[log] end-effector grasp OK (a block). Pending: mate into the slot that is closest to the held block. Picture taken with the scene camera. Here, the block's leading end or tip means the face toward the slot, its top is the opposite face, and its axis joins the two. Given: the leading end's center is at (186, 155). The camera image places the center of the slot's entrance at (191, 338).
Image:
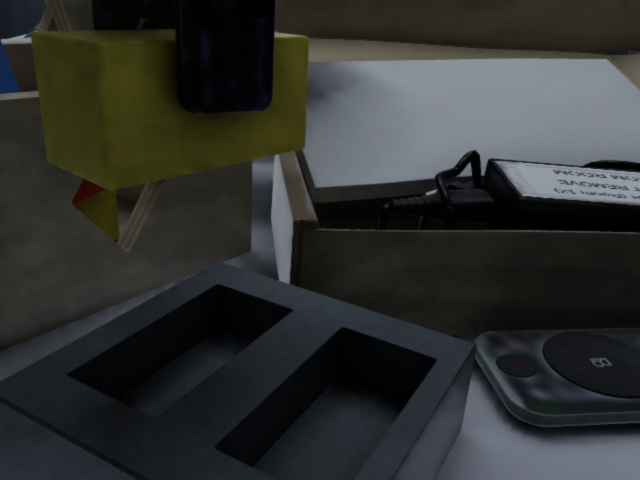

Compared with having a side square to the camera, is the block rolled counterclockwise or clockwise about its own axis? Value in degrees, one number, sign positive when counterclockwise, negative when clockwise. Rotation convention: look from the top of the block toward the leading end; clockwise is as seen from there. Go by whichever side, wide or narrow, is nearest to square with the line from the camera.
+35

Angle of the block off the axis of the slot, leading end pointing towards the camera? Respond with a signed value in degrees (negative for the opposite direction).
+1

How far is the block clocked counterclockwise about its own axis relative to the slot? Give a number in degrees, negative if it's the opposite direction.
-13

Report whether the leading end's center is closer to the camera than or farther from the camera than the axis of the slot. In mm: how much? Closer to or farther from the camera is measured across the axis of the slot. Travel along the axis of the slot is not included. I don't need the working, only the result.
farther, 5.6 mm

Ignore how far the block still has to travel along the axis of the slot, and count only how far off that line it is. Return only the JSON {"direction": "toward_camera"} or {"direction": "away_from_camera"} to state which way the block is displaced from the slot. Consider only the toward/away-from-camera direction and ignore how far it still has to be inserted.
{"direction": "away_from_camera"}

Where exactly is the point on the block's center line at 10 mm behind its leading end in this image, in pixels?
(184, 115)

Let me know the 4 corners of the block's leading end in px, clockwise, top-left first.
(46, 163), (238, 130), (306, 149), (109, 192)

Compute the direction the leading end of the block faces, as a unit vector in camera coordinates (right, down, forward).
[-0.04, 0.92, 0.38]

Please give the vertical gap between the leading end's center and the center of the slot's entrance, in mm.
50.4 mm

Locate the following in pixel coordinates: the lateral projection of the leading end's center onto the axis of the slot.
(185, 161)
